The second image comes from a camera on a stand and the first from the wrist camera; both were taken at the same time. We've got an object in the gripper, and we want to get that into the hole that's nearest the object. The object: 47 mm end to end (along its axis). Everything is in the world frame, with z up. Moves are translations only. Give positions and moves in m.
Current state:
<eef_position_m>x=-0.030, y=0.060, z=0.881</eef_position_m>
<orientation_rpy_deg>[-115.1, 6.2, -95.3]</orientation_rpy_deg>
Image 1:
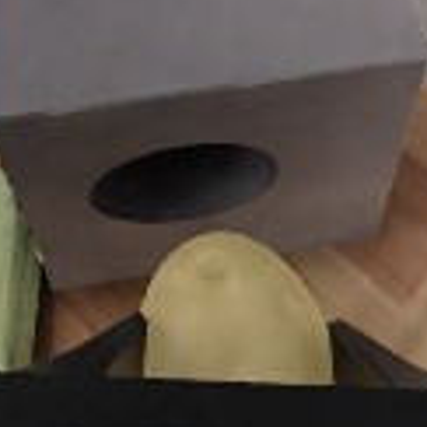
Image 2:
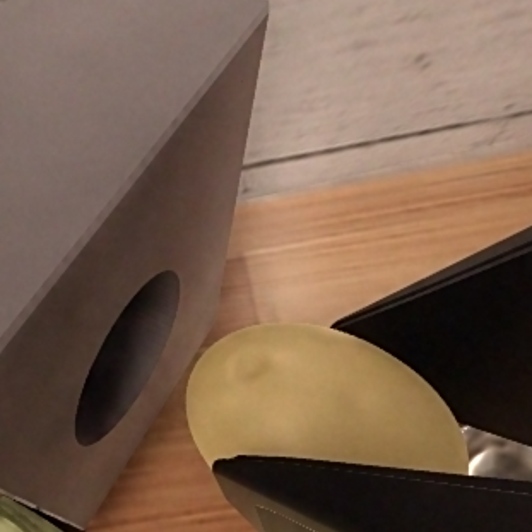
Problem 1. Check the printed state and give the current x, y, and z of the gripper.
x=-0.030, y=0.060, z=0.881
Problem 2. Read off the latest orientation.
[-115.1, 6.2, -95.3]
